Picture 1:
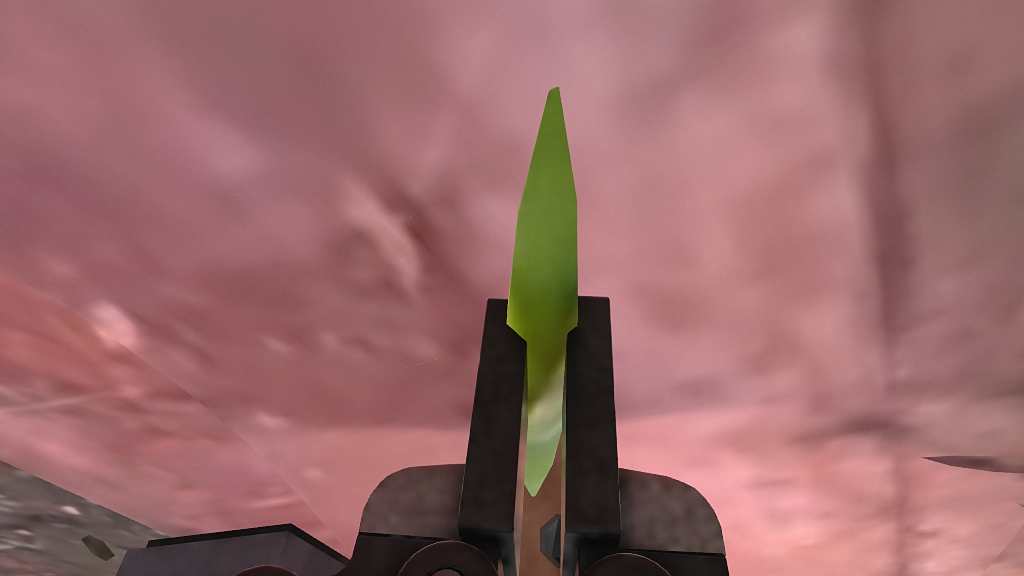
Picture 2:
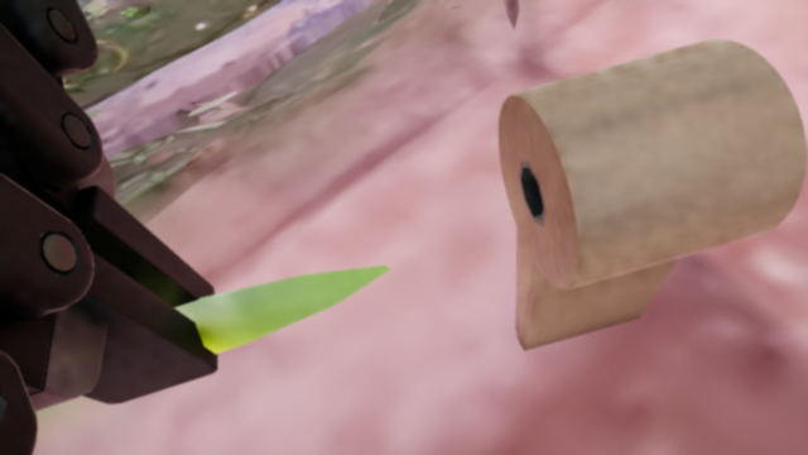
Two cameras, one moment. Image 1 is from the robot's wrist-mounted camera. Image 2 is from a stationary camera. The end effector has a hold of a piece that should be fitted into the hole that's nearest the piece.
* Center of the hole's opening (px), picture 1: (566, 540)
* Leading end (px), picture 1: (533, 494)
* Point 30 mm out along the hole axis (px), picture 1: (577, 491)
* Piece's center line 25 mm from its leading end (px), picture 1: (535, 434)
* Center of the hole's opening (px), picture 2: (531, 193)
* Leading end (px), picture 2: (389, 267)
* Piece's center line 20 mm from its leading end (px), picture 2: (293, 297)
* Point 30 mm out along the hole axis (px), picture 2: (398, 230)
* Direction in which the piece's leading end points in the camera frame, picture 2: [0.95, -0.30, 0.01]
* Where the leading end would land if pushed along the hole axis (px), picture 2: (552, 222)
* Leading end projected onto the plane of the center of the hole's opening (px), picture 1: (527, 550)
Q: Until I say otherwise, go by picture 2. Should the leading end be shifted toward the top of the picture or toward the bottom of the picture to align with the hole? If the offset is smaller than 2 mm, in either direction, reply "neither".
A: Up
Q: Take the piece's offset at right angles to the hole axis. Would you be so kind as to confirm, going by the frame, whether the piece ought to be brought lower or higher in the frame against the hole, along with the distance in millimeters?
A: Higher, 7 mm
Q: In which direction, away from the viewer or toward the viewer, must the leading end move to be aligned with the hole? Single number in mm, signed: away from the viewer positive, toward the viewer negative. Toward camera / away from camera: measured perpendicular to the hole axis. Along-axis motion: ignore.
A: 8
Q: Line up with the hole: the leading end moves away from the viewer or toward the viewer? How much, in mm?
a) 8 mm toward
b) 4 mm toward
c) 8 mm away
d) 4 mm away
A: c
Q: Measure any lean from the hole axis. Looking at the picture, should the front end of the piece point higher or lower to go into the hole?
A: lower
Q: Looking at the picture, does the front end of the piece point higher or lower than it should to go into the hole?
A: higher
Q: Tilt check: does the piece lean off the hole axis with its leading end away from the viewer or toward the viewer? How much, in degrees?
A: 1° toward
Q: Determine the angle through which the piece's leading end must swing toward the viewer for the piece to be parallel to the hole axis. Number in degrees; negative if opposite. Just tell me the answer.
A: -1
